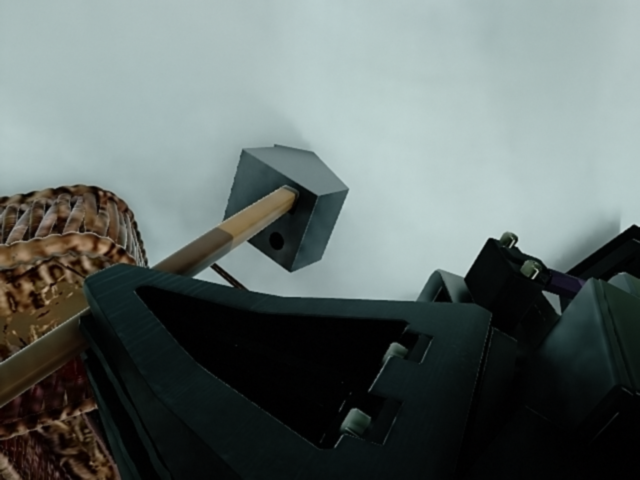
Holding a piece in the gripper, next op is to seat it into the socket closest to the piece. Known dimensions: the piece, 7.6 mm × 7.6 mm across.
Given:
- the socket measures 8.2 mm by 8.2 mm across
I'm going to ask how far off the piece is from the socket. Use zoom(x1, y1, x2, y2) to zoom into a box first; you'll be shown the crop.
zoom(230, 130, 330, 230)
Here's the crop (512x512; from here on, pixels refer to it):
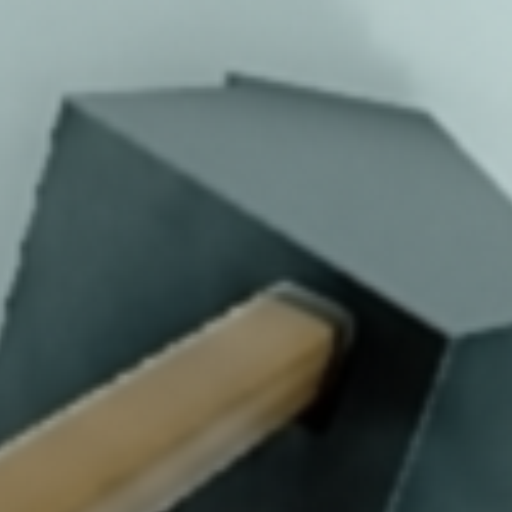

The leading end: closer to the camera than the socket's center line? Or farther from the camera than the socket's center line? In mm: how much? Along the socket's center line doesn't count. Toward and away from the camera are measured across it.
Closer, 2 mm

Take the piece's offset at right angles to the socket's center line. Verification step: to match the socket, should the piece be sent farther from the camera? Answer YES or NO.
YES

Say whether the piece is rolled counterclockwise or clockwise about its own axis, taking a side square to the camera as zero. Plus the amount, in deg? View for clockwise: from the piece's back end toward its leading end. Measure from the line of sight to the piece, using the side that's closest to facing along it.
Counterclockwise, 34.3 degrees

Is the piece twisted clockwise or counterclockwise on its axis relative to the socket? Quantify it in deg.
Clockwise, 0.4 degrees

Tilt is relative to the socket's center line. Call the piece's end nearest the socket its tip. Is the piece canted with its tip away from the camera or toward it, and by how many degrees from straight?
Tip away from the camera, 12.9°

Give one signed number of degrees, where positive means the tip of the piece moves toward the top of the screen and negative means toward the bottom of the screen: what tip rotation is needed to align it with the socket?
-9.9

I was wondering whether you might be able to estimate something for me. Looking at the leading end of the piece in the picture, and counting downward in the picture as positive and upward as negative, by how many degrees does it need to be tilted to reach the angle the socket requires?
+9.9°
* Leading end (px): (308, 334)
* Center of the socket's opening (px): (304, 375)
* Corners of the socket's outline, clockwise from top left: (282, 308), (356, 354), (326, 441), (254, 394)
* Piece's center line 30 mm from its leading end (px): (146, 440)
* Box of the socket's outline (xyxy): [254, 308, 356, 441]
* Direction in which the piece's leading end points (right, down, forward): [0.32, -0.34, 0.89]
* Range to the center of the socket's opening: 19.2 cm
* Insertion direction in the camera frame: [0.56, -0.20, 0.81]
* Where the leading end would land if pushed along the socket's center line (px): (318, 331)
